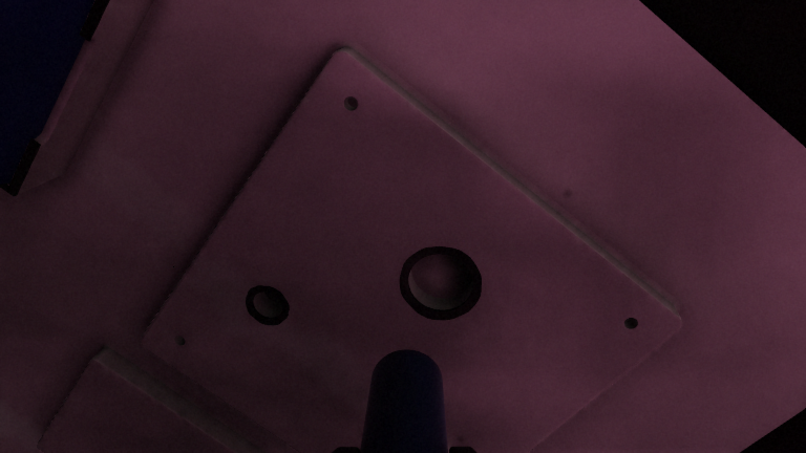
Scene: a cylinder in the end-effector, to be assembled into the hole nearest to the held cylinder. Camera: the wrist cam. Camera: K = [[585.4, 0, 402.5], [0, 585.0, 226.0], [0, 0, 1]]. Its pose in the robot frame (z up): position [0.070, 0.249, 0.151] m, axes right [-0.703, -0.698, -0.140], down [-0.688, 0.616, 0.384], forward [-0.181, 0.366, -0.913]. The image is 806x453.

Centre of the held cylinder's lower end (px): (406, 381)
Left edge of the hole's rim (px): (408, 277)
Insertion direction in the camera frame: [0.14, -0.38, 0.91]
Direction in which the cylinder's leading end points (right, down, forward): [0.02, -0.25, 0.97]
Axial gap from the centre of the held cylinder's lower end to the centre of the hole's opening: 29.4 mm
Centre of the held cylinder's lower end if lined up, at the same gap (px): (429, 347)
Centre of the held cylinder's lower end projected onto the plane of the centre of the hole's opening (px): (421, 313)
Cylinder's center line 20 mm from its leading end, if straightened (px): (393, 445)

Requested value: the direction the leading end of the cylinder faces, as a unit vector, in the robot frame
[-0.02, 0.18, -0.98]

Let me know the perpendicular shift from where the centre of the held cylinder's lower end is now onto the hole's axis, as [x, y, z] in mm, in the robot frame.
[3.3, -10.2, 0.0]

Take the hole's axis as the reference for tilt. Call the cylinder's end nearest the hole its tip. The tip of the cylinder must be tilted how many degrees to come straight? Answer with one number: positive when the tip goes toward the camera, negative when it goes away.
+9°

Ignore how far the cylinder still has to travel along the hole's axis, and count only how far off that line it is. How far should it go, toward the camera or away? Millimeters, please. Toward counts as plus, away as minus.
+10.1 mm

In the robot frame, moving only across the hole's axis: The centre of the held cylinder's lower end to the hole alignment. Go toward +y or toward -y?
-y

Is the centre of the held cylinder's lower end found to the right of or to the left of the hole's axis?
Left

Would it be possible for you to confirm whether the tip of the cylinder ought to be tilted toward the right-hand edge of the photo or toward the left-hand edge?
It ought to be tilted toward the right-hand edge.

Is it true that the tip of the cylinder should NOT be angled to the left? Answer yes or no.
yes
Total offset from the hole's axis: 10.7 mm
